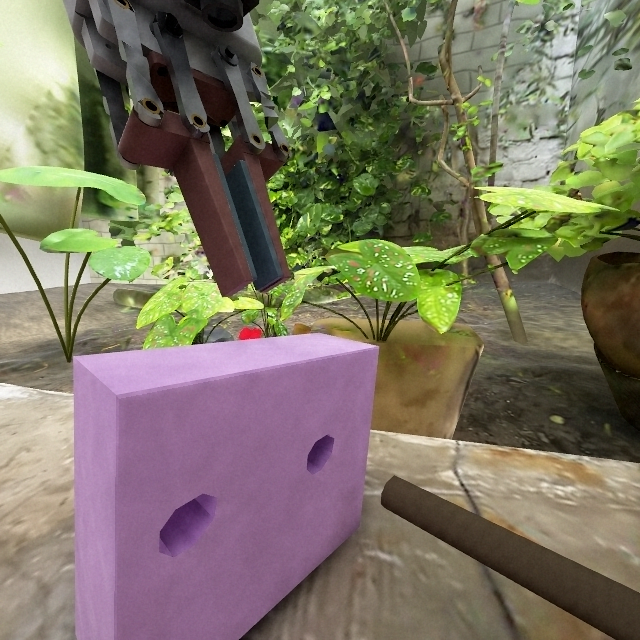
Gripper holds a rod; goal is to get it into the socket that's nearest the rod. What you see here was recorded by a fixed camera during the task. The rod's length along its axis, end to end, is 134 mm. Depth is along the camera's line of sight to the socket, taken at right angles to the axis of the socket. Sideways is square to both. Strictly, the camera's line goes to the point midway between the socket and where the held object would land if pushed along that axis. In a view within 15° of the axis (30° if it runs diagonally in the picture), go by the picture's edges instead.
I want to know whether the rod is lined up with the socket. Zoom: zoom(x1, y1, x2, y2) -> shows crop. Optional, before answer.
zoom(240, 290, 550, 600)
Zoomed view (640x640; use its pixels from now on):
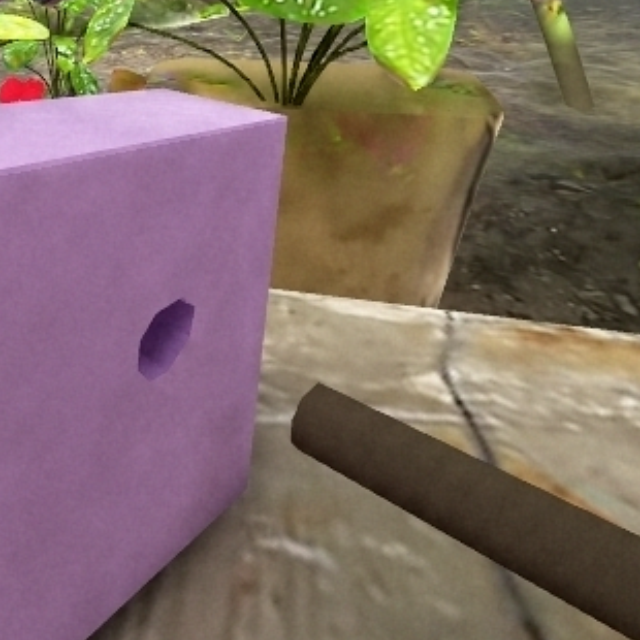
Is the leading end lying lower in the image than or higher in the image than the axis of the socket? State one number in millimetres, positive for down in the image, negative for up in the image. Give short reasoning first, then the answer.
Leading end at (309, 414), socket at (167, 338)
Gap along the axis ≈ 32.4 mm
Pushed straight in, it lands at (168, 336)
Its miss has a component of 1.6 px up in the image
Scale that way ≈ 5.23 px/mm
Offset = 1.6 / 5.23 = 0.3 mm
Answer: -0.3
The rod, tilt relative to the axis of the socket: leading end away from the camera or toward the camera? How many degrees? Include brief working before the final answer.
If it were straight, the rod would be seen about 69° from end-on
It's seen about 65° from end-on
Its tail end leans 69 - 65 = 4° toward the camera, so its leading end points away from the camera
Answer: away, 4 degrees
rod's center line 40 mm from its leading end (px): (578, 555)
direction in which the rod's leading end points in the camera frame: [-0.72, -0.09, 0.69]
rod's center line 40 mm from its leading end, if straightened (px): (579, 563)
